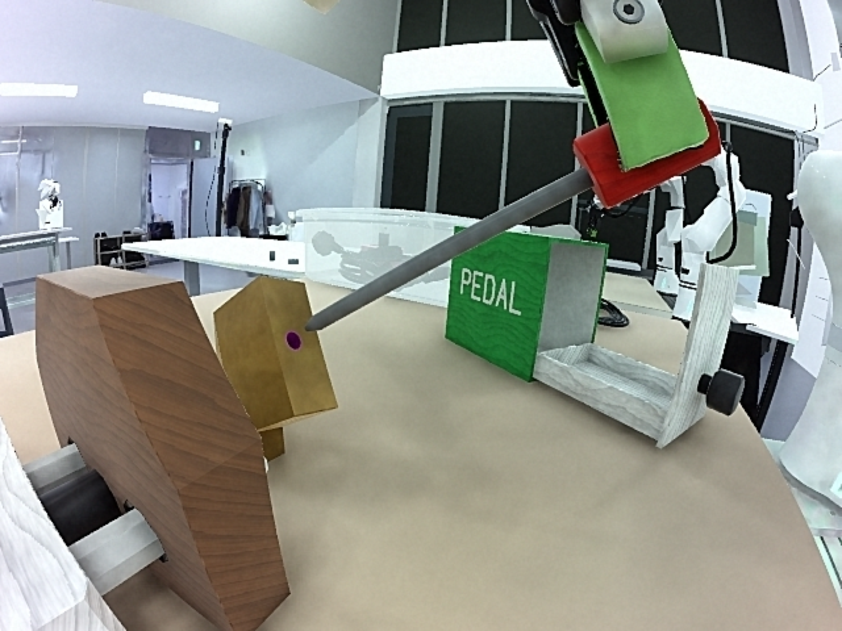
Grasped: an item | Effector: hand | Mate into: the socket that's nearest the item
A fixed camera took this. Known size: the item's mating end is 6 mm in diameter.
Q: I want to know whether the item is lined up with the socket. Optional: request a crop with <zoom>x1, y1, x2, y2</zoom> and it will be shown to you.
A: <zoom>240, 280, 380, 420</zoom>
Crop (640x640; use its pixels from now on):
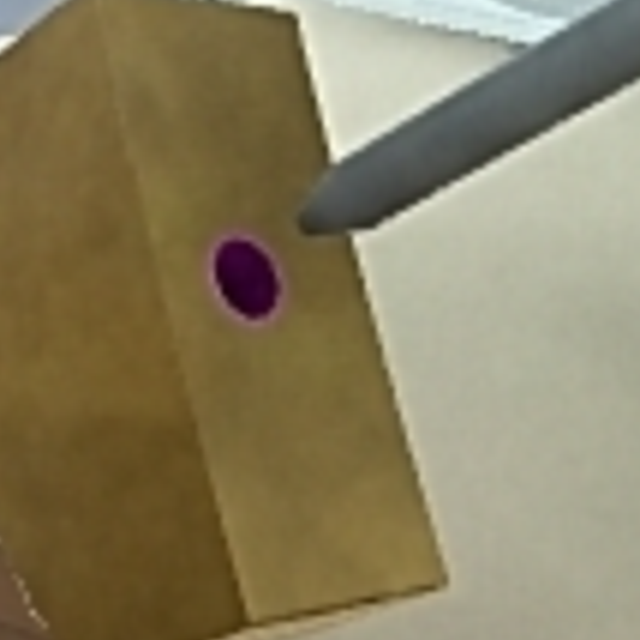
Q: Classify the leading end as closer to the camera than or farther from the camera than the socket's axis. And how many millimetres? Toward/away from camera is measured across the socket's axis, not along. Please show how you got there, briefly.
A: Leading end at (304, 224), socket at (246, 278)
Gap along the axis ≈ 6.3 mm
Pushed straight in, it lands at (255, 252)
Its miss has a component of 20.0 px farther from the camera
Scale that way ≈ 8.33 px/mm
Offset = 20.0 / 8.33 = 2.4 mm
So: farther, 2.4 mm
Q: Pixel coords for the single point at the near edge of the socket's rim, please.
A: (221, 292)
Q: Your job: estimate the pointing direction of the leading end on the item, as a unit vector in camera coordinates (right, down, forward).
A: [-0.81, 0.40, 0.42]
